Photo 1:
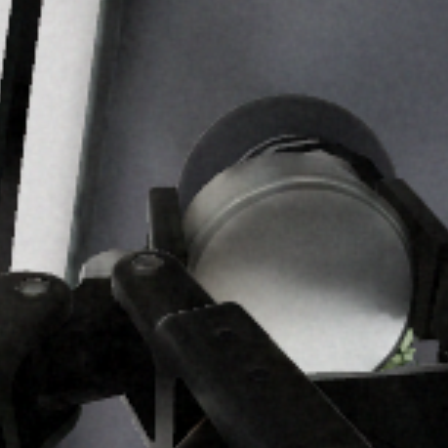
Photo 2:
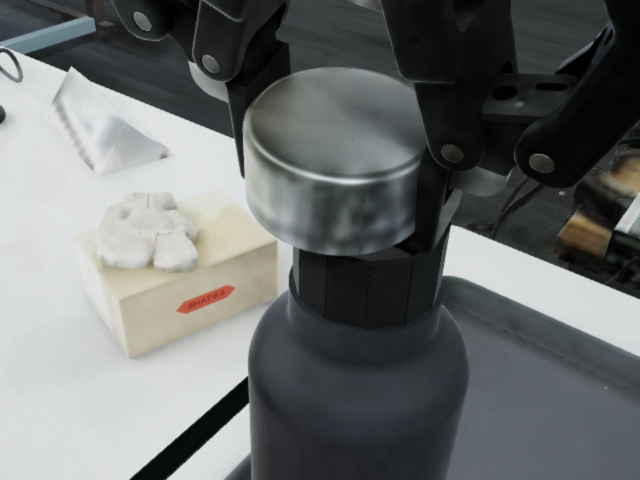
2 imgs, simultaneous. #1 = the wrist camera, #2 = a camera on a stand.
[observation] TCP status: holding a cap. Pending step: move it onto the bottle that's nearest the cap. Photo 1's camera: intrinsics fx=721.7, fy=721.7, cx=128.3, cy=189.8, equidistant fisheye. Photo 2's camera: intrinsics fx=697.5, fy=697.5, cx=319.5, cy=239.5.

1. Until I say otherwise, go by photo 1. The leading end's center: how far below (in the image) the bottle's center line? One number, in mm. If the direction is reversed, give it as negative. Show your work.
Leading end at [281, 261], bottle at [315, 233]
Gap along the axis ≈ 8.8 mm
Pushed straight on, it lands at [278, 255]
Its miss has a component of 21.5 px down in the image
Scale that way ≈ 4.18 px/mm
Offset = 21.5 / 4.18 = 5.1 mm
So: 5.1
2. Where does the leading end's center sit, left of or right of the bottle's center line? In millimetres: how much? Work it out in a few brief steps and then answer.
Leading end at [281, 261], bottle at [315, 233]
Gap along the axis ≈ 8.8 mm
Pushed straight on, it lands at [278, 255]
Its miss has a component of 36.1 px left
Scale that way ≈ 4.16 px/mm
Offset = 36.1 / 4.16 = 8.7 mm
So: 8.7 mm left
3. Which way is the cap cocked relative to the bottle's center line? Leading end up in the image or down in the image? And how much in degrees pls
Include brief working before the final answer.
Leading end at [281, 261]
20 mm back along its center line: [298, 293]
If it were straight, that would be at [291, 280]
The difference has a component of 13.5 px down in the image
At about 4.92 px/mm, that's 13.5 / 4.92 = 2.7 mm
Its tail end leans asin(2.7 / 20) = 8° that way, so its leading end points up in the image
So: 8 degrees up
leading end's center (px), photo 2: [337, 190]
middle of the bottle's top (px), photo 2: [372, 217]
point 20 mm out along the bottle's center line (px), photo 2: [378, 154]
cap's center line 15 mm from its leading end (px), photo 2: [341, 145]
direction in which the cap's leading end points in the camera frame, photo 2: [-0.04, 0.70, 0.71]
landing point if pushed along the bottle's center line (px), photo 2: [336, 216]
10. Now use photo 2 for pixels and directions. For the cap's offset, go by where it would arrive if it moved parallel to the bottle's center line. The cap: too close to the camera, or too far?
Too close
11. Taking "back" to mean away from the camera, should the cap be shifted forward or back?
back
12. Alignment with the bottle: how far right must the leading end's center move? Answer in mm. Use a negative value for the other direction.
10.0
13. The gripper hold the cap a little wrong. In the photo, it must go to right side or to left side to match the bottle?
Right side
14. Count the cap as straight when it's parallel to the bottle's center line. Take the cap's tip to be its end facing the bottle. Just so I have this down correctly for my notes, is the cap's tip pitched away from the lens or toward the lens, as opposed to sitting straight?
Away
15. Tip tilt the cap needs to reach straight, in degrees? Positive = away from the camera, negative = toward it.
-9°
